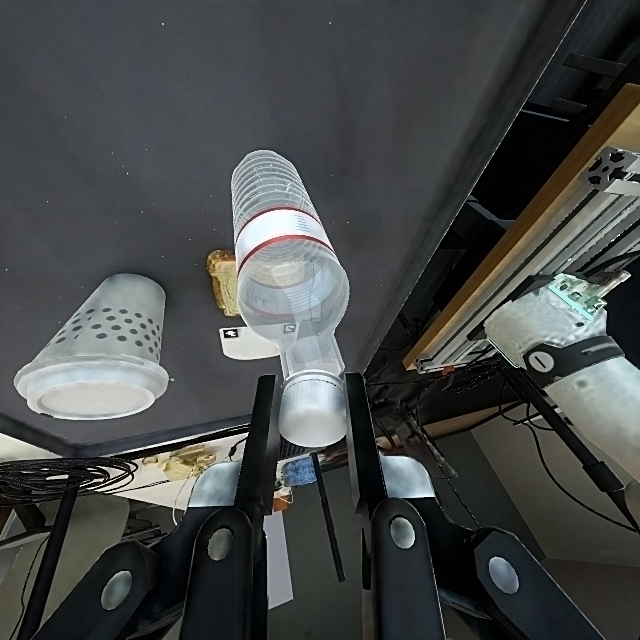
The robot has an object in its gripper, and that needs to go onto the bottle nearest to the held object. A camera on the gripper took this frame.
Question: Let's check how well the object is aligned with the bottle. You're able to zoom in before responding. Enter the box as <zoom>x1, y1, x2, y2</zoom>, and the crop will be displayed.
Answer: <zoom>260, 340, 370, 450</zoom>
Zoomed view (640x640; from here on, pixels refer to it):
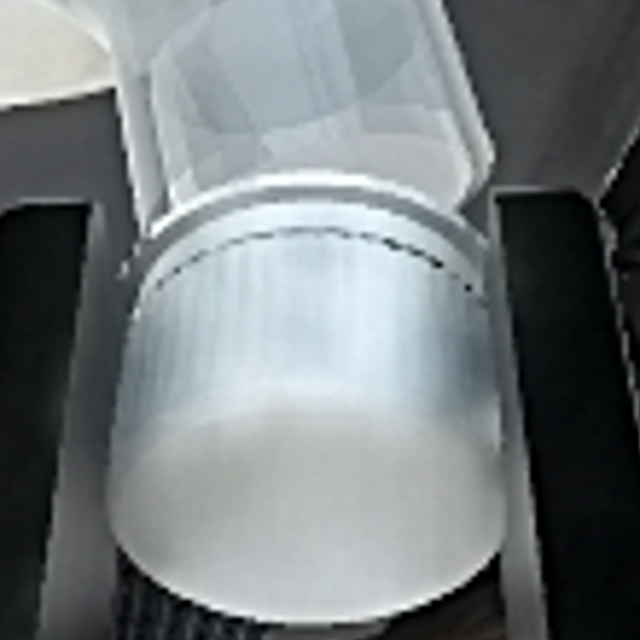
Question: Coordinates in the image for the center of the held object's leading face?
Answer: x=313, y=303
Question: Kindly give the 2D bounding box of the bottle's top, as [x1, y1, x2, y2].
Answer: [180, 133, 473, 283]
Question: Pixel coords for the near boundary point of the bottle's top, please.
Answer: x=313, y=144
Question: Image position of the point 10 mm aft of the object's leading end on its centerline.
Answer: x=311, y=429
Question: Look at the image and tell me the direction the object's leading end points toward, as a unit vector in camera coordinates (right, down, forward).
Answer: [-0.01, -0.57, 0.82]
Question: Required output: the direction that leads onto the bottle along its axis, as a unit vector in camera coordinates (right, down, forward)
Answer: [-0.26, -0.76, 0.60]
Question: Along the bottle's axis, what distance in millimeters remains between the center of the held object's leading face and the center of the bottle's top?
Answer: 6.5 mm
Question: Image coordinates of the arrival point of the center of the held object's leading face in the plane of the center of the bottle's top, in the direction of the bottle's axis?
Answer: x=292, y=220
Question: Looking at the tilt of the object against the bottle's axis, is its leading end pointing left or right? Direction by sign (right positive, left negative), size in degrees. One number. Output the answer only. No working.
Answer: 12
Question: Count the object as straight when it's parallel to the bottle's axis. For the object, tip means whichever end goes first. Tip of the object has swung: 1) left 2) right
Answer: 2
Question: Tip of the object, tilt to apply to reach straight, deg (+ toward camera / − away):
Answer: 19°
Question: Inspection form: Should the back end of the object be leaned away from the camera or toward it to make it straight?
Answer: The back end should be leaned 19° away from the camera.
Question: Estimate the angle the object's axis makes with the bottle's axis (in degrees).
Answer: 22 degrees
